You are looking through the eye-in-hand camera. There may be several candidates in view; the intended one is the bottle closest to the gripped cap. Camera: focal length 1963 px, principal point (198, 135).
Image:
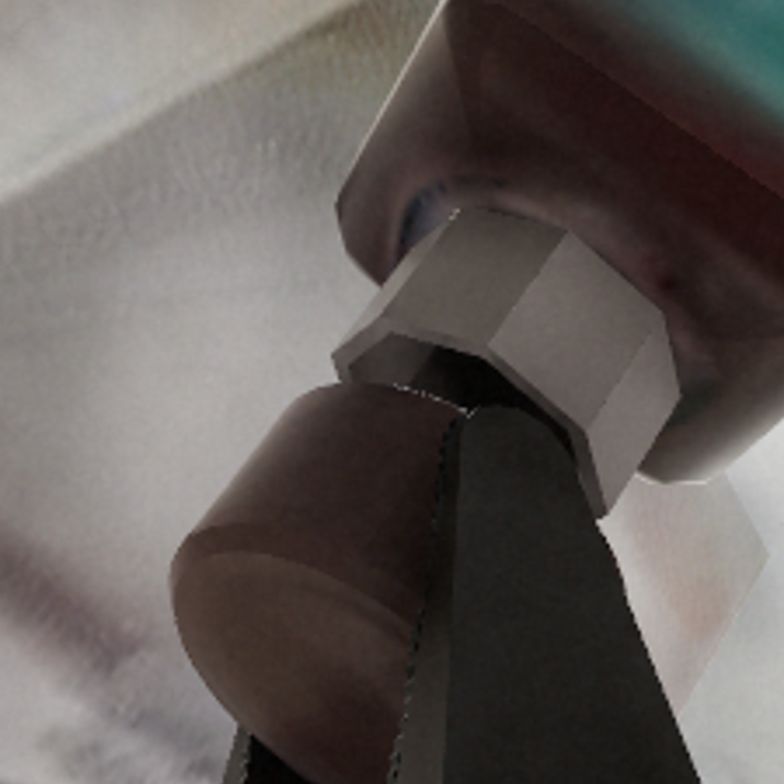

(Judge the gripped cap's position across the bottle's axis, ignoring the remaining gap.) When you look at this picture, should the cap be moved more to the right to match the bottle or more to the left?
left

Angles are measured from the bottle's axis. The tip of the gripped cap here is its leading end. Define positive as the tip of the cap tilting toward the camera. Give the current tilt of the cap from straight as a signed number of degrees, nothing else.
-6

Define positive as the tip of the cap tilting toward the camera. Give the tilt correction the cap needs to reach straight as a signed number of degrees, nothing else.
6

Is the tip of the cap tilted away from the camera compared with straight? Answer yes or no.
yes
